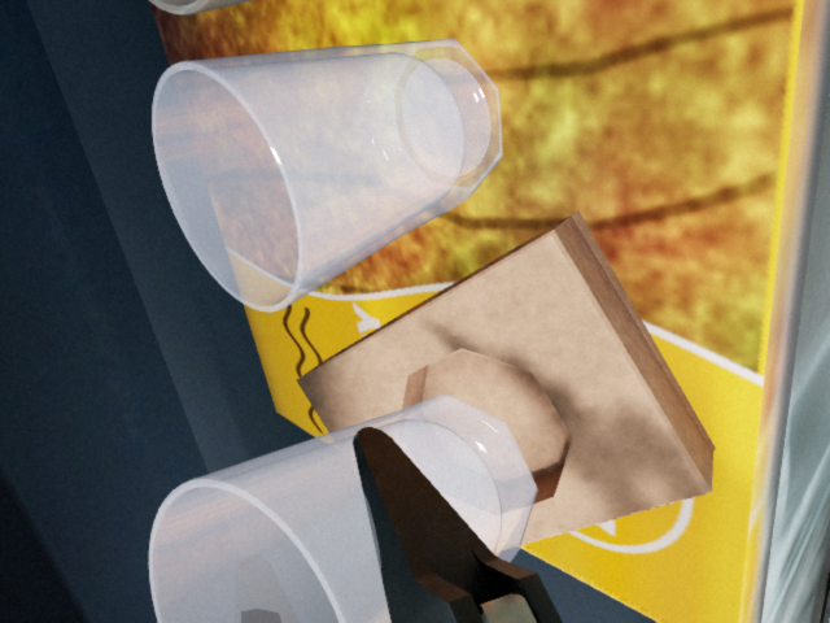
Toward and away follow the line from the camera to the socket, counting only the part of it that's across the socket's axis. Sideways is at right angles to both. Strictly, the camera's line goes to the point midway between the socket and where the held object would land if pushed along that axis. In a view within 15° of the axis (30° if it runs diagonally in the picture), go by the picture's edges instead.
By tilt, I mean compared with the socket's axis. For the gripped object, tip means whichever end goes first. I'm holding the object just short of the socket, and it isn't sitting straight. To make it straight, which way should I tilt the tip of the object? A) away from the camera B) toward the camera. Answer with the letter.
B

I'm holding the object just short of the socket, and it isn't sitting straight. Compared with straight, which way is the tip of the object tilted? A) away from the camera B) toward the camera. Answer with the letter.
A

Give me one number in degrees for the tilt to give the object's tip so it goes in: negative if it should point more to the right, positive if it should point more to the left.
+12°

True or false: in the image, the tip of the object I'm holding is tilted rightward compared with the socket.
True

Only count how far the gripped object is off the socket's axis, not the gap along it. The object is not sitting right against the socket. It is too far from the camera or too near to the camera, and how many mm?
Too far from the camera, by 9 mm.

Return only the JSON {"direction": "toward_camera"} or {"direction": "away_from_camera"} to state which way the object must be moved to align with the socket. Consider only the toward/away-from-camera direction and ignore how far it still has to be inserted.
{"direction": "toward_camera"}
